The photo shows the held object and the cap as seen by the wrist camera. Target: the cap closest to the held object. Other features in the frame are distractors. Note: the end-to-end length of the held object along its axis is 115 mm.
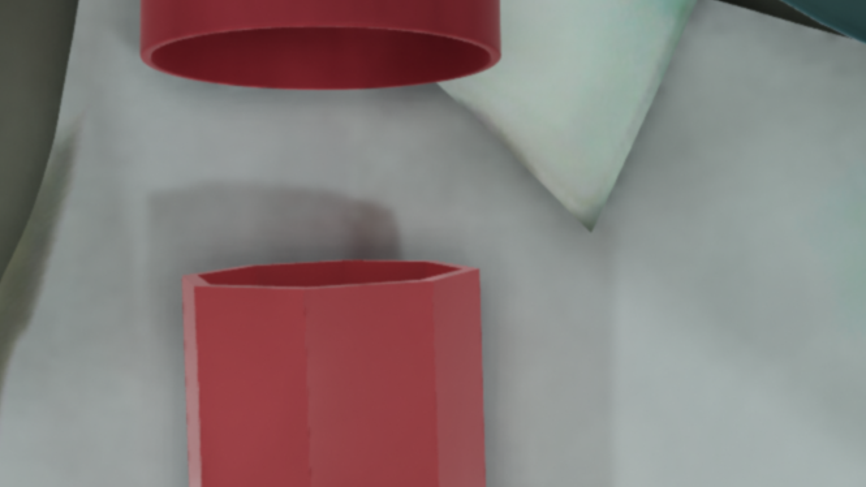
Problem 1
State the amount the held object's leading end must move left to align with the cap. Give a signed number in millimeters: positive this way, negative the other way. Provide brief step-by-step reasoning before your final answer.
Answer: Leading end at [328, 271], cap at [322, 63]
Gap along the axis ≈ 19.9 mm
Pushed straight in, it lands at [326, 63]
Its miss has a component of 3.3 px right
Scale that way ≈ 10.48 px/mm
Offset = 3.3 / 10.48 = 0.3 mm
Final answer: 0.3

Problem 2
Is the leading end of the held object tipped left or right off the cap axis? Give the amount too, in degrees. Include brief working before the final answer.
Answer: Leading end at [328, 271]
10 mm back along its center line: [331, 376]
If it were straight, that would be at [329, 377]
The difference has a component of 2.1 px right
At about 10.53 px/mm, that's 2.1 / 10.53 = 0.2 mm
Its back end leans asin(0.2 / 10) = 1° that way, so its leading end points left
Final answer: left, 1°

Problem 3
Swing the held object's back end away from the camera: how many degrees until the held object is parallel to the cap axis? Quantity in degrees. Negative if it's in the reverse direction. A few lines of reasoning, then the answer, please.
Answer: Leading end at [328, 271]
10 mm back along its center line: [331, 376]
If it were straight, that would be at [329, 377]
The difference has a component of 0.7 px away from the camera
At about 1.81 px/mm, that's 0.7 / 1.81 = 0.4 mm
Its back end leans asin(0.4 / 10) = 2° that way, so its leading end points towards the camera
Final answer: -2

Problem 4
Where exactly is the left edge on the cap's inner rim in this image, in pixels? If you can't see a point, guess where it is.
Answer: [153, 63]

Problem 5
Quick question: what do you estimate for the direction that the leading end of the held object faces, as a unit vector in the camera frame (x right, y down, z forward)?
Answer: [-0.03, -1.00, -0.02]

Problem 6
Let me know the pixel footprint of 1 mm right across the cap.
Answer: 10.5
